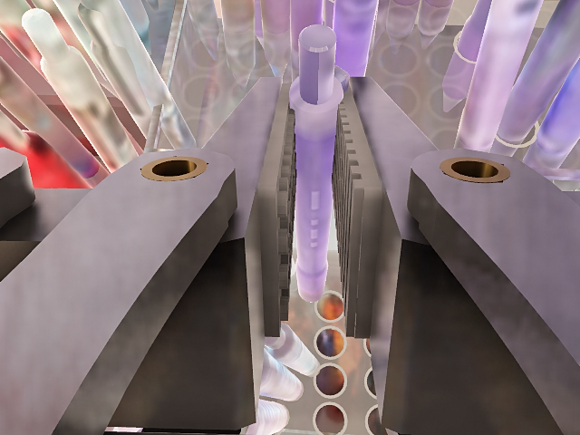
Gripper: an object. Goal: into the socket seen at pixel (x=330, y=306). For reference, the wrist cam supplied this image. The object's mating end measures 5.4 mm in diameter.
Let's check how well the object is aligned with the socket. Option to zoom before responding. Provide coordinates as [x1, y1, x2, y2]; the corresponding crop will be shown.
[260, 240, 370, 350]
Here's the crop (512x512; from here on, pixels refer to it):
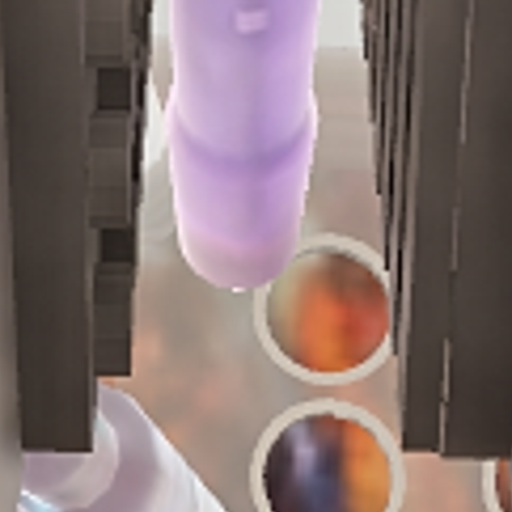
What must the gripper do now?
Tilt the object's upper end 6° toward the bottom of the picture, pivoting on its bottom. Shift the object 0.0082 m to the right and 0.0022 m toward the bottom of the picture. Then slide it straight in.
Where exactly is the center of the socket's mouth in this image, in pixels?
[327, 308]
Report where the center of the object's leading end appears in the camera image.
[237, 284]
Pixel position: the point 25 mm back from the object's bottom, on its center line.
[239, 196]
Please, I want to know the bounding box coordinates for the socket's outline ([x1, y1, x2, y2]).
[264, 245, 390, 372]
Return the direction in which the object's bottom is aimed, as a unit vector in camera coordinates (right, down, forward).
[0.03, 0.44, 0.90]
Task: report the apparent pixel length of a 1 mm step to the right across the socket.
11.0
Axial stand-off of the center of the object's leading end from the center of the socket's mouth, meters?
Hard to tell when looking along the axis: about 0.0000 to 0.0200 m. A side view would help.
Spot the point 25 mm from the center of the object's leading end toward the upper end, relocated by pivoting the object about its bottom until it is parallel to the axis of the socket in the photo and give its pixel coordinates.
[236, 229]
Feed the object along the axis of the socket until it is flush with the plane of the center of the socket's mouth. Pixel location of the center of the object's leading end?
[237, 285]
